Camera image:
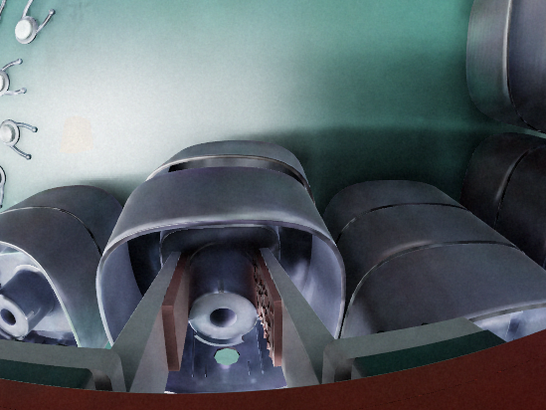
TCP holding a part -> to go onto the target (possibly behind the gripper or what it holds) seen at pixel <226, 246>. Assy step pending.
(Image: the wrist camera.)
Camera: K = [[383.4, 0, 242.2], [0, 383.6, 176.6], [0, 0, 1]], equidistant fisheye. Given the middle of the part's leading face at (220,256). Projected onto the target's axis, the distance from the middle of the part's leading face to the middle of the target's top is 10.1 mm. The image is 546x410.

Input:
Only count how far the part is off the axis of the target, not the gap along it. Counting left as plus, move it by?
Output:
-1.4 mm

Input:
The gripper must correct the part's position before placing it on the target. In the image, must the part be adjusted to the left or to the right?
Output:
To the right

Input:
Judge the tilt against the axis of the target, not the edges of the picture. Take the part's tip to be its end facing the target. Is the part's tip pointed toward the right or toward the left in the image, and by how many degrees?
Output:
Toward the left, 10°

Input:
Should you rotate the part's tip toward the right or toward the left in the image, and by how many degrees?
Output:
Toward the right, 10°

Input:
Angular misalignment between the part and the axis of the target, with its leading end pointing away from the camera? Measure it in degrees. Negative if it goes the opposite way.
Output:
-6

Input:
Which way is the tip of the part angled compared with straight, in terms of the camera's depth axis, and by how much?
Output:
Toward the camera, 6°

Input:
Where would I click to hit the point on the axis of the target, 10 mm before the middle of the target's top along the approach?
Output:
(224,256)

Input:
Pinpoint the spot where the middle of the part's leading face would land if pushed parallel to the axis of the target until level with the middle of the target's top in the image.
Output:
(223,246)
